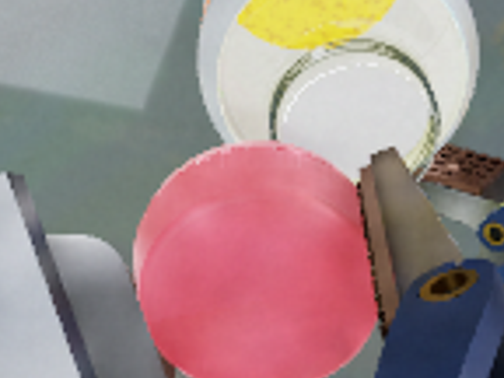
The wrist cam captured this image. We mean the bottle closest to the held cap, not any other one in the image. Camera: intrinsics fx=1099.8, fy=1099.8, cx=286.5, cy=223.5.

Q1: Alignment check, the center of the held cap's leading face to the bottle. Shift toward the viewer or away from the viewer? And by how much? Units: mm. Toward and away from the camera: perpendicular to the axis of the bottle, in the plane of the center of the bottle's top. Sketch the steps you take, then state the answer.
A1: Leading end at [258, 240], bottle at [357, 138]
Gap along the axis ≈ 25.8 mm
Pushed straight on, it lands at [254, 170]
Its miss has a component of 16.5 px away from the viewer
Scale that way ≈ 4.93 px/mm
Offset = 16.5 / 4.93 = 3.3 mm
Answer: Toward, 3.3 mm
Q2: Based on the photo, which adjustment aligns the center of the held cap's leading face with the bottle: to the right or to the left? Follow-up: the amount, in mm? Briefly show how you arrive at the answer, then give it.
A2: Leading end at [258, 240], bottle at [357, 138]
Gap along the axis ≈ 25.8 mm
Pushed straight on, it lands at [254, 170]
Its miss has a component of 107.1 px to the left
Scale that way ≈ 5.46 px/mm
Offset = 107.1 / 5.46 = 19.6 mm
Answer: Right, 19.6 mm
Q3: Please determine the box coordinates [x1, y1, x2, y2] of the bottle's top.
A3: [276, 61, 438, 210]
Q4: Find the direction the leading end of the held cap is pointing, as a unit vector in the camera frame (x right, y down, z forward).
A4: [-0.05, -0.49, 0.87]
